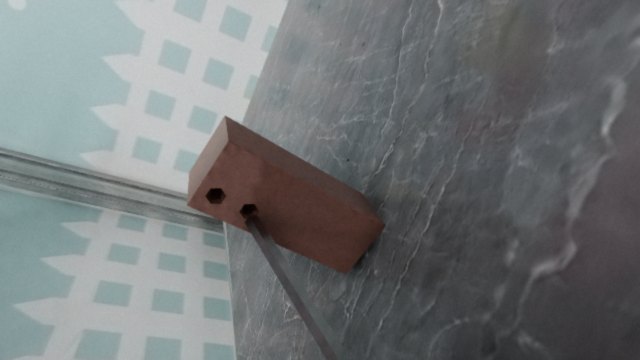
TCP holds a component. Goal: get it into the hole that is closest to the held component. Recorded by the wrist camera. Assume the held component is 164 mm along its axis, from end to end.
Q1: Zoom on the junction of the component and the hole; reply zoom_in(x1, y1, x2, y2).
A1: zoom_in(190, 190, 290, 290)
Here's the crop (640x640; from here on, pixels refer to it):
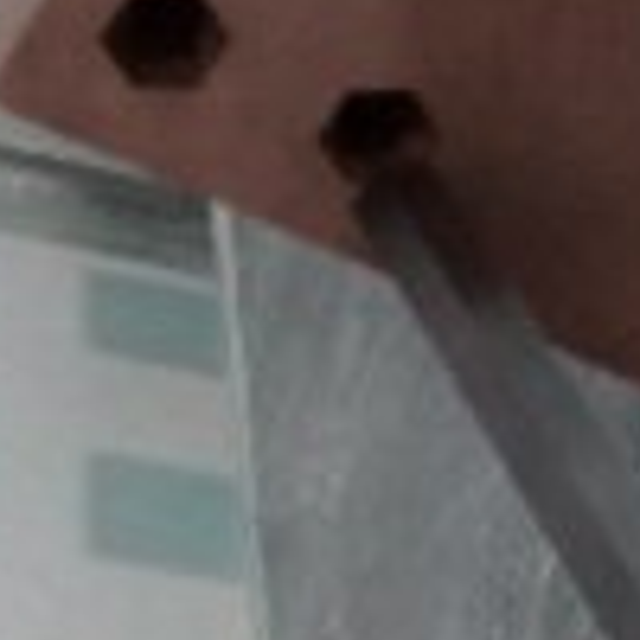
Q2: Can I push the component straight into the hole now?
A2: No. Swing the component's back end 13° to the left and 4° nearer to the camera, pivoting on its leading end. Move the component 2.3 mm nearer to the camera. Then guide it straight in.
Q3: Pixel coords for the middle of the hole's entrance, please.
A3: [379, 137]
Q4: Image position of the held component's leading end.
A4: [399, 199]
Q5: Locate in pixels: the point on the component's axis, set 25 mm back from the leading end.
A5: [592, 505]
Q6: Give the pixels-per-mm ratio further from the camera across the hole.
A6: 16.6
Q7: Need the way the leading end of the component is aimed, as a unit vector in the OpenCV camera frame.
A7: [-0.47, -0.46, 0.76]
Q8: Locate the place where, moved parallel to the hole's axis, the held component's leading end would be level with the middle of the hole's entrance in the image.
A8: [394, 173]
